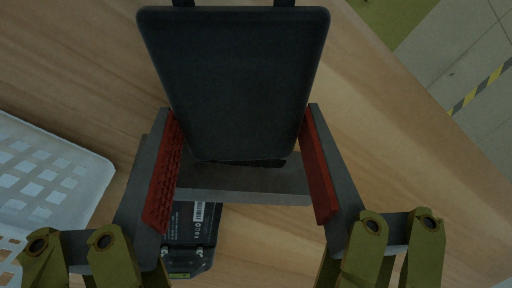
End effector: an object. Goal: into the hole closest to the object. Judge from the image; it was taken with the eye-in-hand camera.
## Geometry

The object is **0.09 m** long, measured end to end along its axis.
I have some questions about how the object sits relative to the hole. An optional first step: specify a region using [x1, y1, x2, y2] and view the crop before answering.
[90, 18, 360, 288]
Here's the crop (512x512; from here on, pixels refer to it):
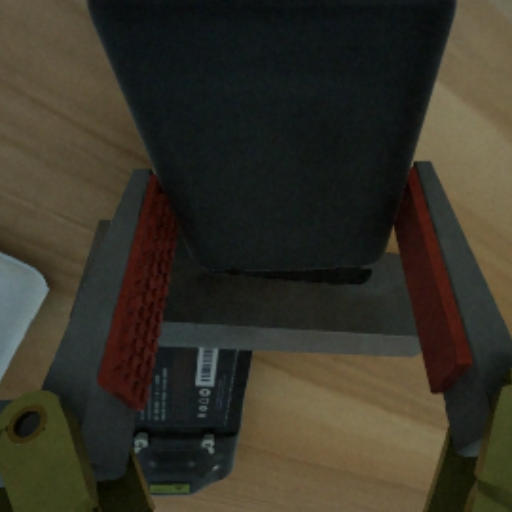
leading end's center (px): (289, 264)
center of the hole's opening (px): (288, 270)
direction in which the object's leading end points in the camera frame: [-0.02, 0.59, 0.81]
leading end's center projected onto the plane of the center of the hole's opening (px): (283, 277)

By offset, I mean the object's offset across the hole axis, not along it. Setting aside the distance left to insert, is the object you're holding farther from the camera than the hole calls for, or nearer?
Nearer

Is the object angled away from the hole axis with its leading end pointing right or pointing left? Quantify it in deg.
right, 15 degrees
